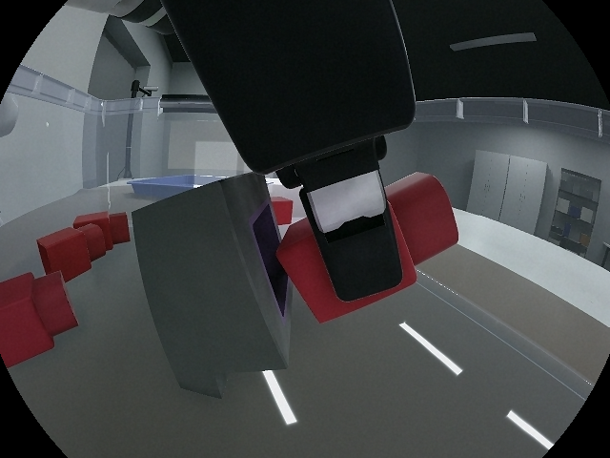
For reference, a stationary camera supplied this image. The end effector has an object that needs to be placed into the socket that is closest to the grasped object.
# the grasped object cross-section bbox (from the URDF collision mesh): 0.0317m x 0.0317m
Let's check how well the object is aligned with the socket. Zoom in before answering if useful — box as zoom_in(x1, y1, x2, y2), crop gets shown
zoom_in(220, 130, 500, 410)
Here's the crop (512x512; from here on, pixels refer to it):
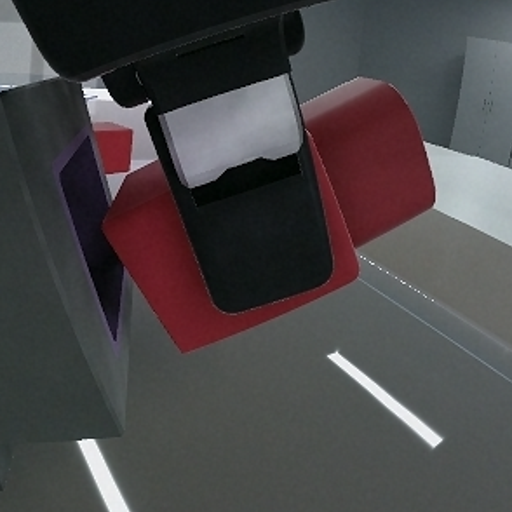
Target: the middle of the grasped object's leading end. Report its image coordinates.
(151, 257)
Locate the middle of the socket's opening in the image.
(99, 228)
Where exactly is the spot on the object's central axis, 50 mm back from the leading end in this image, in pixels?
(365, 155)
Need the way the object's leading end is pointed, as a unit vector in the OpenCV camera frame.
[-0.88, 0.44, 0.21]
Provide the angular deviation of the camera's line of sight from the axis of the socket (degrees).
78 degrees
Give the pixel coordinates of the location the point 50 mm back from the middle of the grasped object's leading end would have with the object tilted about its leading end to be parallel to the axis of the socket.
(367, 205)
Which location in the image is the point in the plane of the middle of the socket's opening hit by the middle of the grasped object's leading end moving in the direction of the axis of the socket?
(114, 265)
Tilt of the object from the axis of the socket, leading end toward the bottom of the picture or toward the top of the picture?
Down
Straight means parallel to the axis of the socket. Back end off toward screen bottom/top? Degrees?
Toward screen top, 12°
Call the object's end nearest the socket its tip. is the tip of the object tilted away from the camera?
yes
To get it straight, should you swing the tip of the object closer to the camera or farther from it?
closer
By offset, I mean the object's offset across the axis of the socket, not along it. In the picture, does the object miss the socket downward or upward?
It misses downward in the picture.
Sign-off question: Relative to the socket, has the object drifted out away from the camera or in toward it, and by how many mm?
Out away from the camera, 7.4 mm
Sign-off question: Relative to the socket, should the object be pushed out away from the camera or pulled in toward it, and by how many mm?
In toward the camera, 7.4 mm
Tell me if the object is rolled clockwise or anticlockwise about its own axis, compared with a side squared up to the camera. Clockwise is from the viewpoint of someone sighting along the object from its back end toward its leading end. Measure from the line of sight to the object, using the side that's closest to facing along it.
Anticlockwise
